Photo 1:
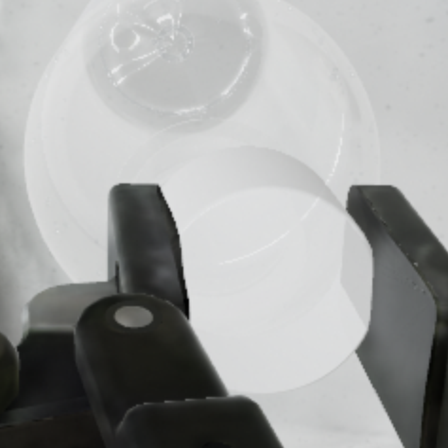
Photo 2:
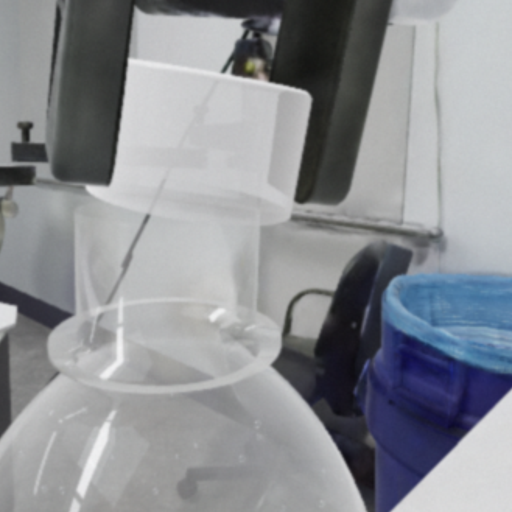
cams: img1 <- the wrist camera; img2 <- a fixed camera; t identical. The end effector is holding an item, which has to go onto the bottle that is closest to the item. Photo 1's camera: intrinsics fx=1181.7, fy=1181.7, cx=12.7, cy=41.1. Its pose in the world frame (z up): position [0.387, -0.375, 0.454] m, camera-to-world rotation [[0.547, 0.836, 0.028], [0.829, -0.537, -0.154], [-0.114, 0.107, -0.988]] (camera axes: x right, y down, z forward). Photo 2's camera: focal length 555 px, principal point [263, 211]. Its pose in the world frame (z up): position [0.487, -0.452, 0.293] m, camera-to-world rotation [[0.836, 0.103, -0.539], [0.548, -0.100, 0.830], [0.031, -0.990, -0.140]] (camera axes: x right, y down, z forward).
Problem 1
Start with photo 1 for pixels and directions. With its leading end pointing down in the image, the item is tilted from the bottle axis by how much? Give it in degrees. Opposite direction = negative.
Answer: -6
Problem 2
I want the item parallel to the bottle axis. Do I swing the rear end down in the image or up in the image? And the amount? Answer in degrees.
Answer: Up, 6°
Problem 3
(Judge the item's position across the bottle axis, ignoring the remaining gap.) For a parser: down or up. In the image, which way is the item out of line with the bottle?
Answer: up
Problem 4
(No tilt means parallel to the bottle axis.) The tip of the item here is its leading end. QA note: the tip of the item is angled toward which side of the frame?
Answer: Left
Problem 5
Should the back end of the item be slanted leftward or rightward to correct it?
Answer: It should be slanted leftward.
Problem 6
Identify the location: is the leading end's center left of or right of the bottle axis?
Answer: Right
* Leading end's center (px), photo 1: [243, 243]
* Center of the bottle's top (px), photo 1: [211, 220]
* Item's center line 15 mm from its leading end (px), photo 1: [263, 285]
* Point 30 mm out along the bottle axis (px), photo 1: [222, 277]
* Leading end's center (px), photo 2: [191, 198]
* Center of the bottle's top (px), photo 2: [168, 327]
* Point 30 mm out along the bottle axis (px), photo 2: [170, 119]
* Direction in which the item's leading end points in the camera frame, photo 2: [-0.17, 0.97, 0.19]
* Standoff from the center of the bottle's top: 18.8 mm
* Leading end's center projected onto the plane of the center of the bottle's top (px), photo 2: [189, 321]
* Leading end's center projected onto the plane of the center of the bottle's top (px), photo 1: [234, 211]
